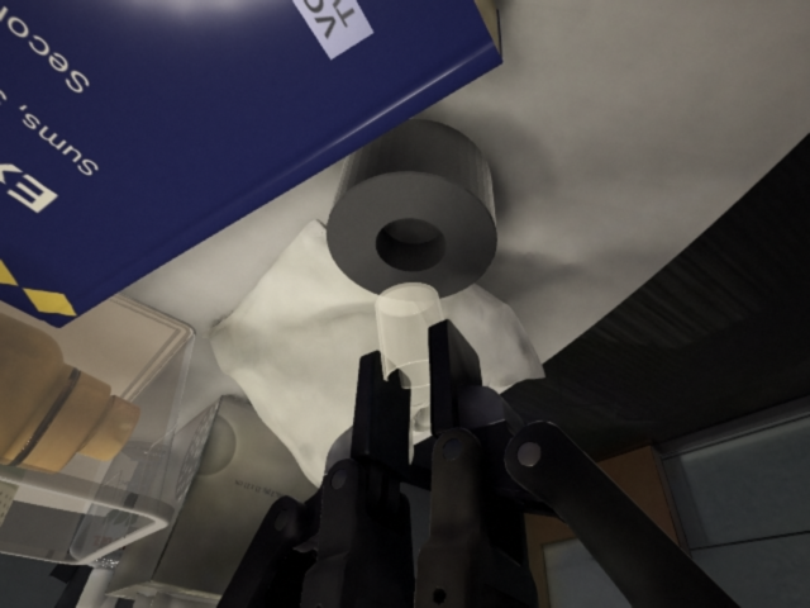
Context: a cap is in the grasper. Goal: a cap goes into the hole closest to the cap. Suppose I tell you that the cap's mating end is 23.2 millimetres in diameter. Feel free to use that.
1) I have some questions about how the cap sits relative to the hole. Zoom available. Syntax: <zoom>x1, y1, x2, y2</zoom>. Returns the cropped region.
<zoom>280, 170, 560, 450</zoom>
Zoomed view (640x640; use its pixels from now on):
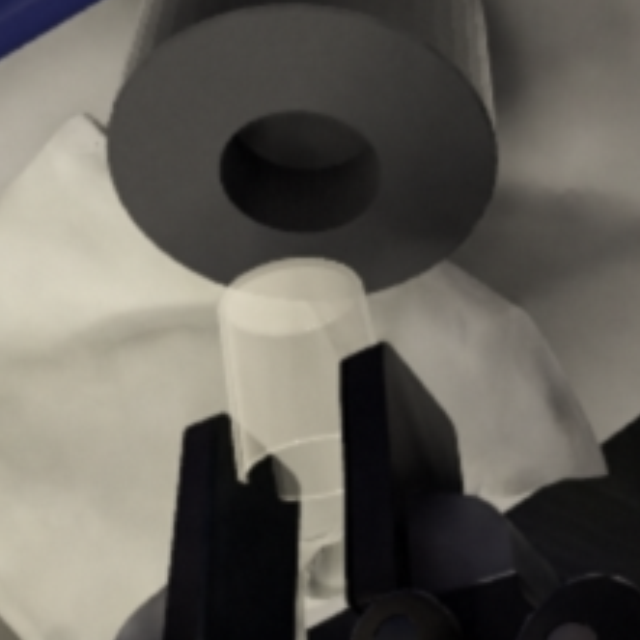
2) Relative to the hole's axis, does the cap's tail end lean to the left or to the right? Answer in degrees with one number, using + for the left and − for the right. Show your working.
Leading end at (289, 295)
20 mm back along its center line: (310, 412)
If it were straight, that would be at (281, 400)
The difference has a component of 30.6 px to the right
At about 6.95 px/mm, that's 30.6 / 6.95 = 4.4 mm
Its tail end leans asin(4.4 / 20) = 13° that way, so its leading end points to the left
=> -13
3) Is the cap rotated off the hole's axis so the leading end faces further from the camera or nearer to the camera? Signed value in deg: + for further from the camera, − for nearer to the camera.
-10
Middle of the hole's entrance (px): (300, 175)
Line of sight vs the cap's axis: 59 degrees
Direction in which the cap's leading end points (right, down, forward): [-0.15, -0.85, 0.50]
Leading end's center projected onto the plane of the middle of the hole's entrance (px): (299, 176)
